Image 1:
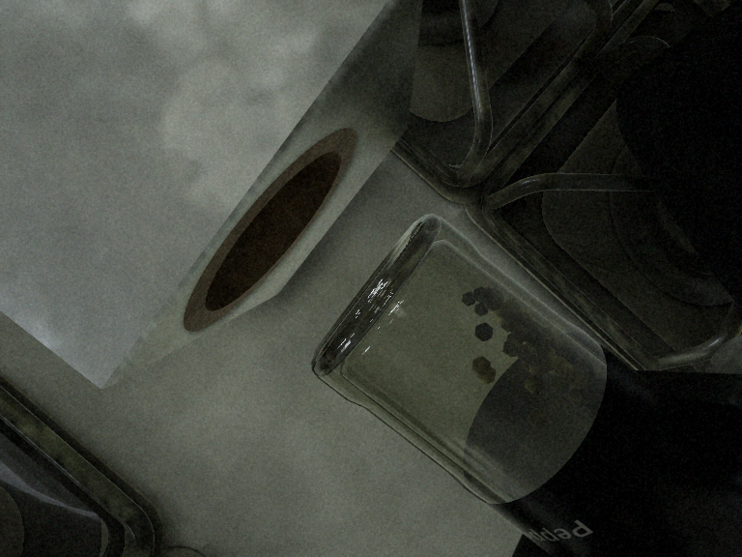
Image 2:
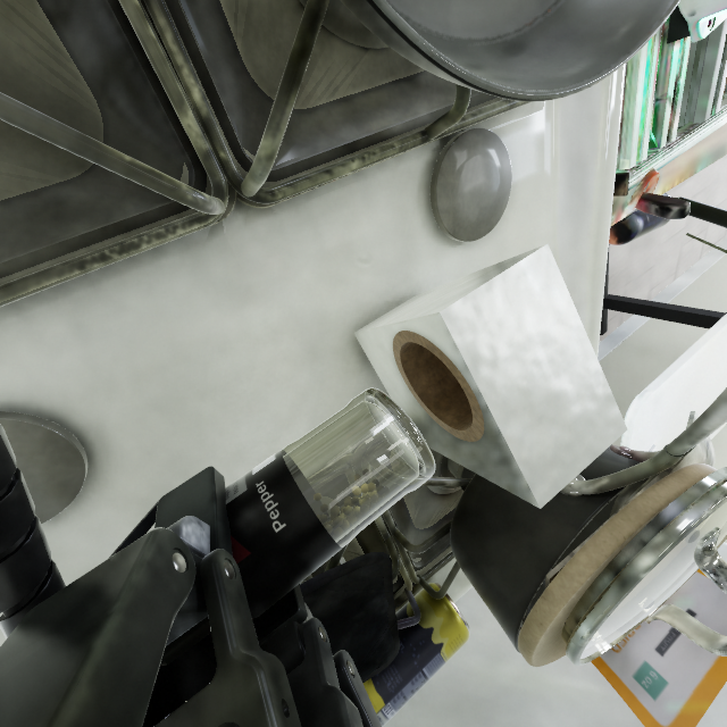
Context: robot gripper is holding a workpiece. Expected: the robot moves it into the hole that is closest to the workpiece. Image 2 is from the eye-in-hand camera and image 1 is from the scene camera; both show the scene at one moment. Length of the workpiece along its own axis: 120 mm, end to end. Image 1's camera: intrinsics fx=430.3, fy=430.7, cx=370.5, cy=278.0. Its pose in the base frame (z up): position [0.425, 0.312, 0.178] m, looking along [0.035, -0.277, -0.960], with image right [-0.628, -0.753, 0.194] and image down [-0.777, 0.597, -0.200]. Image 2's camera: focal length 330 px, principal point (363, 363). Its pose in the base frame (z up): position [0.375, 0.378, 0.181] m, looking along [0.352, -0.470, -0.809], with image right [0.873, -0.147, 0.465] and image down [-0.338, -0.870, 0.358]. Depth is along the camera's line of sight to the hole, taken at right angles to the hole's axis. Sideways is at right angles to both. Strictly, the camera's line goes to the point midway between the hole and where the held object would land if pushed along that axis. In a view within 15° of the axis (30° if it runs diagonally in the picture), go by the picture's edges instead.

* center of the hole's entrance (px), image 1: (278, 233)
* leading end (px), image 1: (365, 285)
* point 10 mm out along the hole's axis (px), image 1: (312, 259)
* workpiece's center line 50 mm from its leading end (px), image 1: (544, 424)
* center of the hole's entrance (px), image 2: (432, 386)
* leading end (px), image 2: (402, 427)
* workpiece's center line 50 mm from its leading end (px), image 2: (299, 504)
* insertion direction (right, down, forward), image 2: [0.82, -0.52, 0.24]
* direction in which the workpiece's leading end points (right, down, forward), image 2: [0.81, -0.54, 0.24]
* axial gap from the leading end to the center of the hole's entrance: 23.3 mm
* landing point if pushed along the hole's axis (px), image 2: (445, 396)
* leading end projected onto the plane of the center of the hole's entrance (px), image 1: (281, 217)
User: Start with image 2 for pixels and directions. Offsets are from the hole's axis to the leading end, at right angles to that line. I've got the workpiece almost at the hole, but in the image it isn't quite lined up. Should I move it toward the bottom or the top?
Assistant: top
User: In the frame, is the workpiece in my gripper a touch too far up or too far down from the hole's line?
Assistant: down
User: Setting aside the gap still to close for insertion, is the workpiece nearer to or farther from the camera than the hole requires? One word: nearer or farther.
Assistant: nearer
